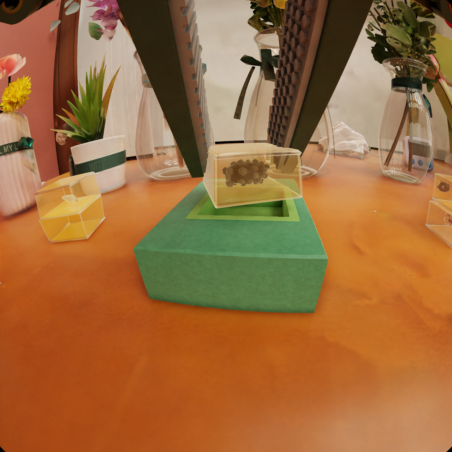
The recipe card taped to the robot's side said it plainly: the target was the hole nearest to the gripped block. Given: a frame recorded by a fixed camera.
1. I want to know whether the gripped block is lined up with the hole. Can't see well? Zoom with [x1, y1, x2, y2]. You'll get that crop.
[160, 100, 340, 280]
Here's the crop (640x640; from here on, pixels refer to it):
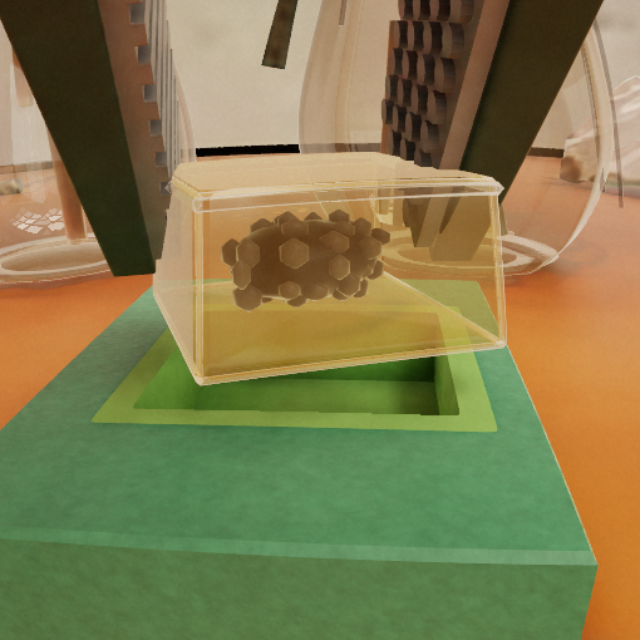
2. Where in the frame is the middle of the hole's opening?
(308, 352)
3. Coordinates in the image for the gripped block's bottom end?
(309, 316)
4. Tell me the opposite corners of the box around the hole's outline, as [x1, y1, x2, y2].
[130, 310, 460, 415]
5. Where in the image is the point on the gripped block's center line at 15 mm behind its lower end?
(304, 174)
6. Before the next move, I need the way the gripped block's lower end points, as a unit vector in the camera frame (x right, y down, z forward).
[0.06, 0.90, 0.44]
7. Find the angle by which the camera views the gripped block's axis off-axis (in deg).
73°
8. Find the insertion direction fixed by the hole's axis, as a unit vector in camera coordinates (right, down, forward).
[0.06, 0.90, 0.44]
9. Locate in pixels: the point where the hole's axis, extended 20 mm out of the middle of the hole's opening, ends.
(302, 167)
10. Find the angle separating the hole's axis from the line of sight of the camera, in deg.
71°
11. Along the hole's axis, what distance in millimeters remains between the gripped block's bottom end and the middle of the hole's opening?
4 mm
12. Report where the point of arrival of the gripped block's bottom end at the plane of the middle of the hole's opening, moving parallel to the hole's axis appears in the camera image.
(310, 356)
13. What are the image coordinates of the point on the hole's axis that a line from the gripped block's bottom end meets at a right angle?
(307, 312)
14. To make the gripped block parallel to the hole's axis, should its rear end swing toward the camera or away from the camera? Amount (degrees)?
0°
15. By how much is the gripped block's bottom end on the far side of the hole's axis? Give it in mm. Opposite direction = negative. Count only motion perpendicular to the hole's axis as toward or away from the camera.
-2
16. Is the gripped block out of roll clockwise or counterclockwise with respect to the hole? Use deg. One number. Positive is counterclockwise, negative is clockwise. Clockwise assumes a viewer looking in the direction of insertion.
23
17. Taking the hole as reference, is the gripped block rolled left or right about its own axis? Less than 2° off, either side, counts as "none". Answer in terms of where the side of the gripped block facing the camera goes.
Right
